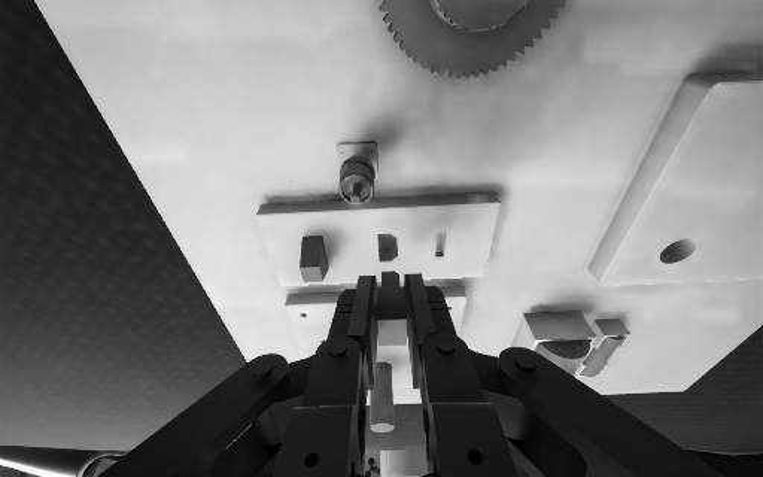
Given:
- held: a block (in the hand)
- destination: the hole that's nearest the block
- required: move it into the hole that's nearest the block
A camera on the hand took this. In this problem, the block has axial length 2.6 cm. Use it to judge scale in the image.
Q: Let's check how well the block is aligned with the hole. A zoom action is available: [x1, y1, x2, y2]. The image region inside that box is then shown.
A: [310, 200, 470, 360]
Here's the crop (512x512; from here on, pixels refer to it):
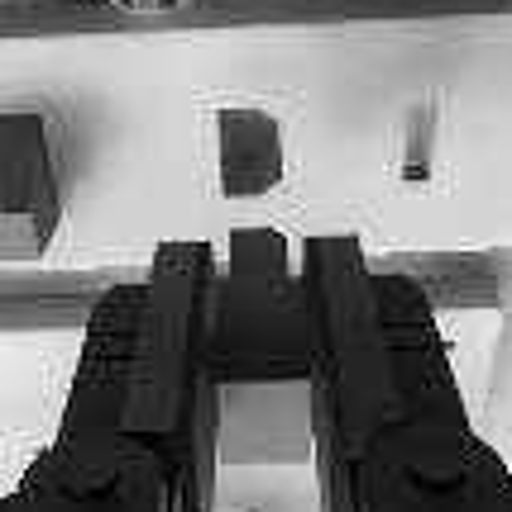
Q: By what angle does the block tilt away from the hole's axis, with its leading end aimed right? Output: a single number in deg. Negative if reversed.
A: 2
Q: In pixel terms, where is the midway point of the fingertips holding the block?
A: (261, 333)
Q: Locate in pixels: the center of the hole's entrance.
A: (251, 154)
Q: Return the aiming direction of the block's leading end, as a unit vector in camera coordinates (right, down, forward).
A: [0.00, -0.70, 0.72]
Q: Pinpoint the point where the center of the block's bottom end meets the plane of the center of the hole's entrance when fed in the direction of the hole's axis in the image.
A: (253, 171)
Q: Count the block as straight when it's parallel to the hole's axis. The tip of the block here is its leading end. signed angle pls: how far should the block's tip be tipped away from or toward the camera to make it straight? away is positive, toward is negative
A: +6°
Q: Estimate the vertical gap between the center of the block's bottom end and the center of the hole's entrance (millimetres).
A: 21
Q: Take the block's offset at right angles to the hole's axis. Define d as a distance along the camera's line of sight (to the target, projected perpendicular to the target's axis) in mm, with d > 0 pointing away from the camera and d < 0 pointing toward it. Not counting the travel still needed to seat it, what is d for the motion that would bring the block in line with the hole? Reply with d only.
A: -4
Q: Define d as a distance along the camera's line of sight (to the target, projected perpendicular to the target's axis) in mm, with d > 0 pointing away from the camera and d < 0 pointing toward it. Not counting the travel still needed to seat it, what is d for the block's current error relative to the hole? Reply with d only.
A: 4
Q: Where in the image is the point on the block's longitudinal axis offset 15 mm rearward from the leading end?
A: (262, 351)
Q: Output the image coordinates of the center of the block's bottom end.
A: (259, 263)
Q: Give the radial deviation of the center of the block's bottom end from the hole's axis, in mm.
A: 4
